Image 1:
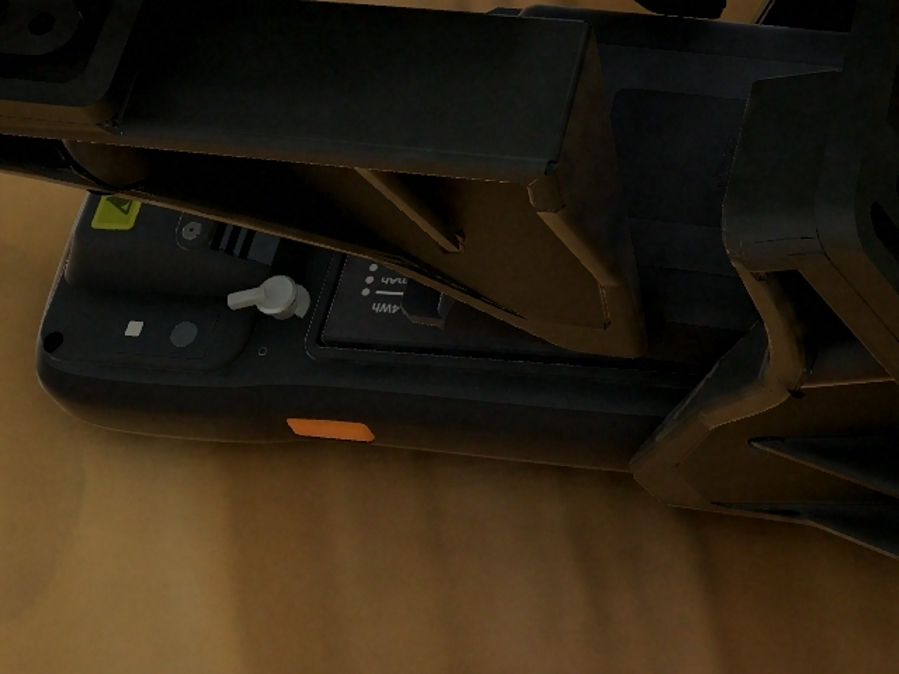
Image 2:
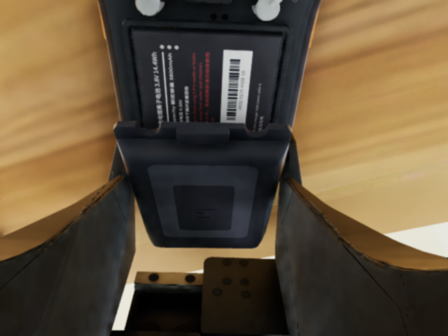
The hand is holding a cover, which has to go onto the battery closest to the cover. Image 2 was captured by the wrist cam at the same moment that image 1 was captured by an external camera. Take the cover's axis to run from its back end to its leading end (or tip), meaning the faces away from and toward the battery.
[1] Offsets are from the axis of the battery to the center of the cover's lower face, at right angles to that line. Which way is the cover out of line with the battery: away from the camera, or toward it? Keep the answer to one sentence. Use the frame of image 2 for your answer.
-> It is out of line away from the camera.

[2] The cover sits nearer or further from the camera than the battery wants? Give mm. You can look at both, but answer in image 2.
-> Further, 30.1 mm.

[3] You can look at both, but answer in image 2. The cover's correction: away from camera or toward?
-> Toward the camera.

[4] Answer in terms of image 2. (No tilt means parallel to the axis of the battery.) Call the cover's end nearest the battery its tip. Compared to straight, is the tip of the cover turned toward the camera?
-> Yes
